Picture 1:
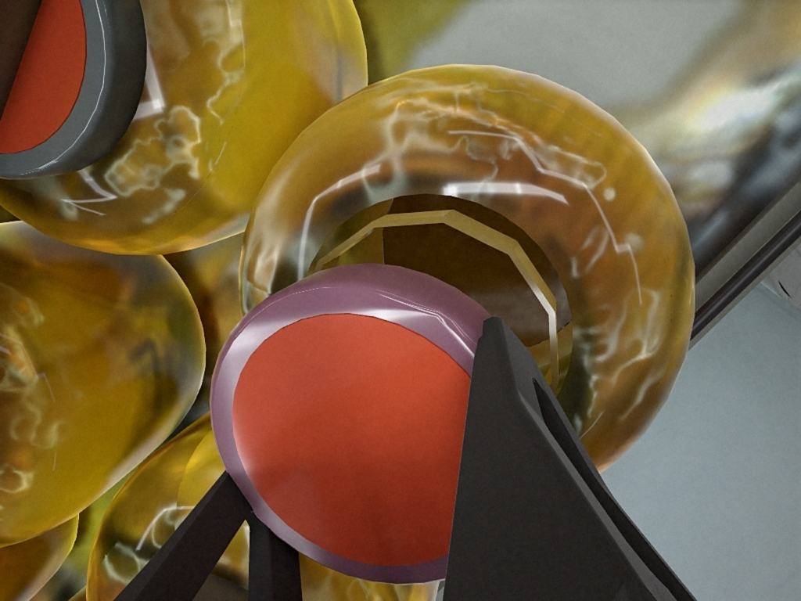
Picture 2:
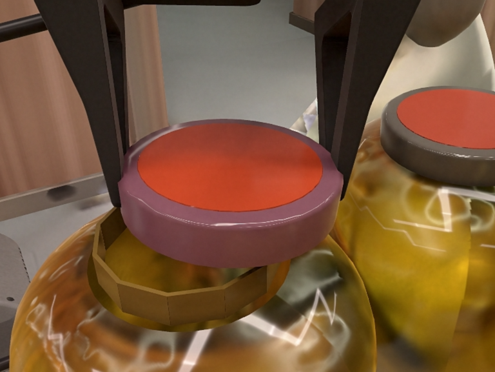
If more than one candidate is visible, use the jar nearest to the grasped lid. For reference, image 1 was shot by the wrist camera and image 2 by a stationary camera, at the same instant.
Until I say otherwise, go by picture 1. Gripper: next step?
Swing the grasped lid's tail end 2° to the right and 3° toward the top of the picture, pivoting on its leading end. Move the grasped lid 7.8 mm to the right and 14.4 mm toward the top of the picture. Then guide it straight on.

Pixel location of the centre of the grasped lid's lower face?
(381, 413)

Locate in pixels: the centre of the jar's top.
(419, 350)

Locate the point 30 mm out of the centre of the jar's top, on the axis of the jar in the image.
(384, 406)

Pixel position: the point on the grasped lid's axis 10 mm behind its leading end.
(367, 435)

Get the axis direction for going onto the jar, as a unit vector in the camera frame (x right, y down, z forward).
[0.25, -0.26, 0.93]

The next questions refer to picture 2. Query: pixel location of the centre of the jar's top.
(188, 228)

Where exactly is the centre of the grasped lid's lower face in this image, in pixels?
(229, 199)

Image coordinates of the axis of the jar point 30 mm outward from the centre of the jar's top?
(181, 148)

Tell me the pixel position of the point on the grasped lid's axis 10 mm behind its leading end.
(230, 174)

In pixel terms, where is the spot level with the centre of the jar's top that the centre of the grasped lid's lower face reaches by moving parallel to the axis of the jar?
(230, 211)

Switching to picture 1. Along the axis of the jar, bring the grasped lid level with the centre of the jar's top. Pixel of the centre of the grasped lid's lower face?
(387, 404)

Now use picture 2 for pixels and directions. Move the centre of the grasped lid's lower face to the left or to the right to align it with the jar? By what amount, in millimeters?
left, 14.3 mm
